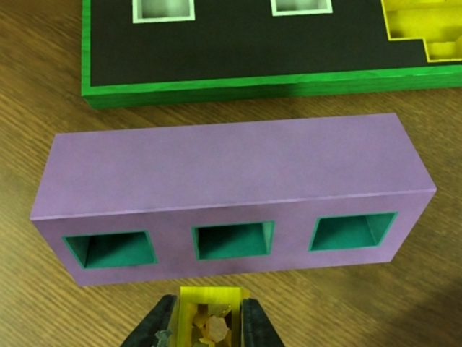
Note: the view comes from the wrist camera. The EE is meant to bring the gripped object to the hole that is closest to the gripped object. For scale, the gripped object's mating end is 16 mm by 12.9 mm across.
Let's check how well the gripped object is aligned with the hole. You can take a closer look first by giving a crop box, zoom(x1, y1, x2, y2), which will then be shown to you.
zoom(120, 167, 300, 347)
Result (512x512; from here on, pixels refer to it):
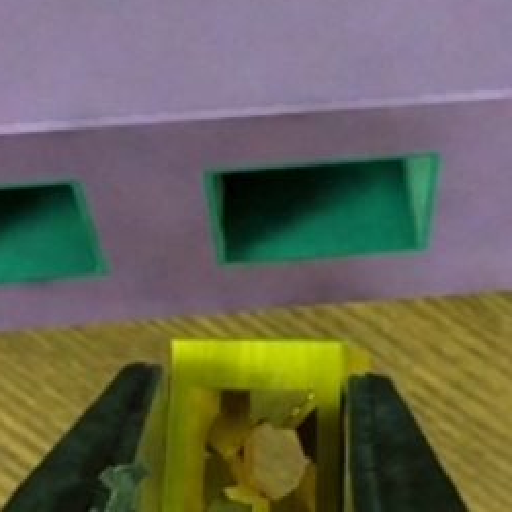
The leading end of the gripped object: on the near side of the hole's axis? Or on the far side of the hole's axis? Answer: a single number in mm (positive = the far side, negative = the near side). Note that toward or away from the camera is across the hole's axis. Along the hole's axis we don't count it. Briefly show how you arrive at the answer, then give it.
Leading end at [273, 342], hole at [322, 212]
Gap along the axis ≈ 8.3 mm
Pushed straight in, it lands at [269, 263]
Its miss has a component of 45.4 px to the far side
Scale that way ≈ 5.16 px/mm
Offset = 45.4 / 5.16 = 8.8 mm
=> 8.8
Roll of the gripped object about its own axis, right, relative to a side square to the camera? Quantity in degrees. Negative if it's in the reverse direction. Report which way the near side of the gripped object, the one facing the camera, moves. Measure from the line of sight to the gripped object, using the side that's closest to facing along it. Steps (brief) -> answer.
Across its leading end, its midline runs from [193, 341] to [357, 344]
Square to the camera, that would run from [188, 340] to [358, 345]
So it's rolled about 14° left
=> -14
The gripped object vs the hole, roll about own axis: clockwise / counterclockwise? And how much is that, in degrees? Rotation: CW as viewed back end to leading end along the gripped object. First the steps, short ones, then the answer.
Across its leading end, its midline runs from [193, 341] to [357, 344]
Matched to the hole, that would run from [189, 340] to [358, 345]
So it's rolled about 12° counterclockwise
=> counterclockwise, 12°
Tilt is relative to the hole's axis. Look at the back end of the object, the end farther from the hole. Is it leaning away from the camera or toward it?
Away
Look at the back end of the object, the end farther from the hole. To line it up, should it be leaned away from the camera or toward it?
Toward it
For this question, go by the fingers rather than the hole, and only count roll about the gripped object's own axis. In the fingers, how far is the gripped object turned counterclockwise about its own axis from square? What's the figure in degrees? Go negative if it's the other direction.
12
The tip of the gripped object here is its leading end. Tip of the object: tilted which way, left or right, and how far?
6° to the right
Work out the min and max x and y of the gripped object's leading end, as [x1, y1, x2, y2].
[170, 336, 369, 348]
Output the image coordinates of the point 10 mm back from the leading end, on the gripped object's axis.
[269, 457]
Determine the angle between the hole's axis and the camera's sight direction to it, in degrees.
60°
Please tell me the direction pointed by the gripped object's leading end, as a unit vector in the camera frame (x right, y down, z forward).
[0.03, -0.94, 0.34]
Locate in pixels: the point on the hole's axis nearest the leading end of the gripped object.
[330, 295]
